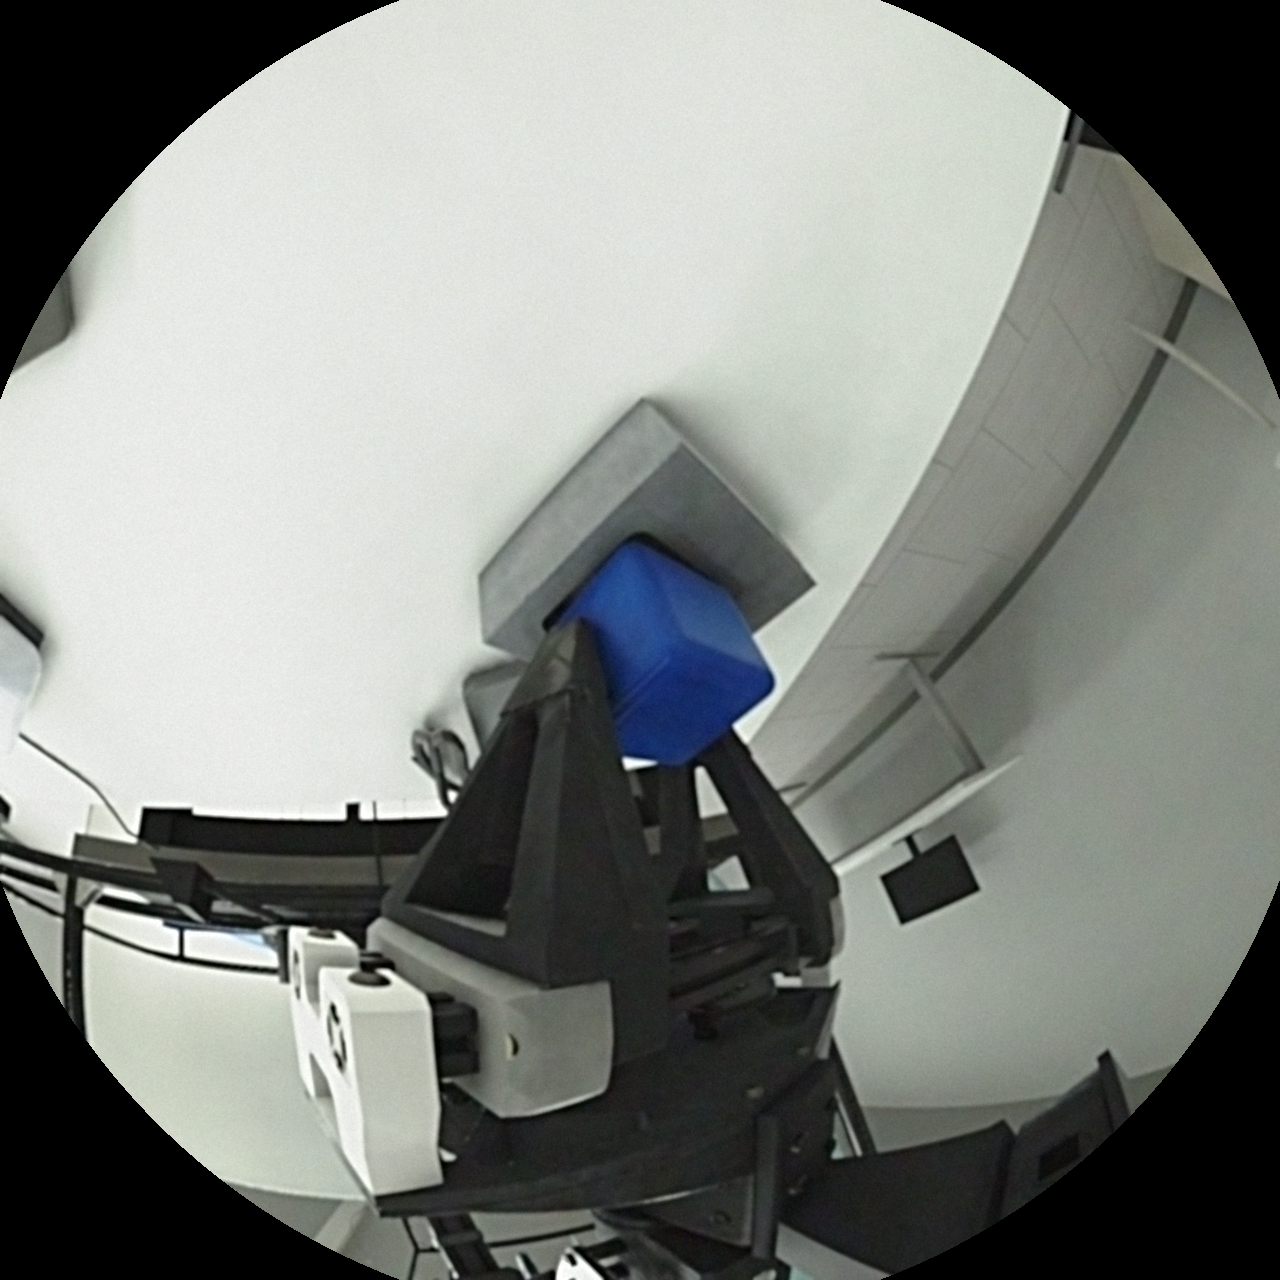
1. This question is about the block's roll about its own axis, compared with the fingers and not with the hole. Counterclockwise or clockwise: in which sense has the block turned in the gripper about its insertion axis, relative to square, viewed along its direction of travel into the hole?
Counterclockwise
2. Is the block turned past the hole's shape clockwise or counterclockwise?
counterclockwise
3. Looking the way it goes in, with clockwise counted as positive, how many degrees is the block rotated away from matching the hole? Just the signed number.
-6
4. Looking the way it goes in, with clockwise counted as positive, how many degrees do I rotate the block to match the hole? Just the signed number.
+6
